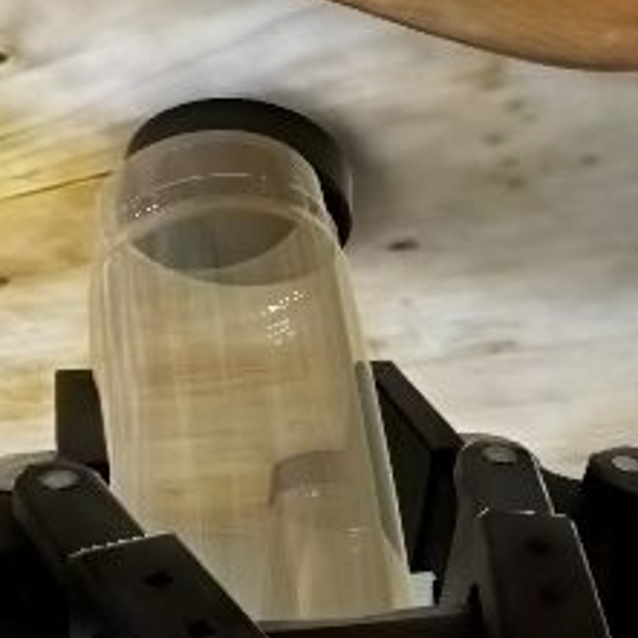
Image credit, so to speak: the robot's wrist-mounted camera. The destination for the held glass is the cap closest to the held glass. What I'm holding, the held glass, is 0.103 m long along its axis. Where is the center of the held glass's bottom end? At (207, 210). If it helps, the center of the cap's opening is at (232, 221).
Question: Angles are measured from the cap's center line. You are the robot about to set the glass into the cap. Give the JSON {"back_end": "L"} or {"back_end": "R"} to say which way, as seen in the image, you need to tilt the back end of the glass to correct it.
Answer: {"back_end": "L"}
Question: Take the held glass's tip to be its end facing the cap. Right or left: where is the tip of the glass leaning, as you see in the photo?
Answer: left
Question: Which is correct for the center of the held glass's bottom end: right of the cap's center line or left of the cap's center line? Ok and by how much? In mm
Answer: 5.3 mm left
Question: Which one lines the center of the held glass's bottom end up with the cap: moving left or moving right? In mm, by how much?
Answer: 5.3 mm right
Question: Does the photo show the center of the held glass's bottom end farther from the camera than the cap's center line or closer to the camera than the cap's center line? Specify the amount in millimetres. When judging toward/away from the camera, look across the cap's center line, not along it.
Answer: 11.0 mm closer
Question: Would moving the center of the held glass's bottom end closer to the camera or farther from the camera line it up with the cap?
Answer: Farther
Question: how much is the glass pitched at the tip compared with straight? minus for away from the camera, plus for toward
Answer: -3°
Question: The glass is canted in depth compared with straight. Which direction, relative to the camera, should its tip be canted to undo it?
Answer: Toward the camera
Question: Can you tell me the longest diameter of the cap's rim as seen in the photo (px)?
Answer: 226
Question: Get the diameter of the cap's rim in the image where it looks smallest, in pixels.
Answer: 135
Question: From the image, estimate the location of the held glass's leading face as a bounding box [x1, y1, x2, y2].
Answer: [92, 129, 320, 278]
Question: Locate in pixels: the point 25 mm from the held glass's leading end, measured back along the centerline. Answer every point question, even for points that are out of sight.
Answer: (223, 318)
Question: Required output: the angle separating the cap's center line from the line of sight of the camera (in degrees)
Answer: 54
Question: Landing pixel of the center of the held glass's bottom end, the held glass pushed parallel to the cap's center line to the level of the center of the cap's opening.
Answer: (210, 185)
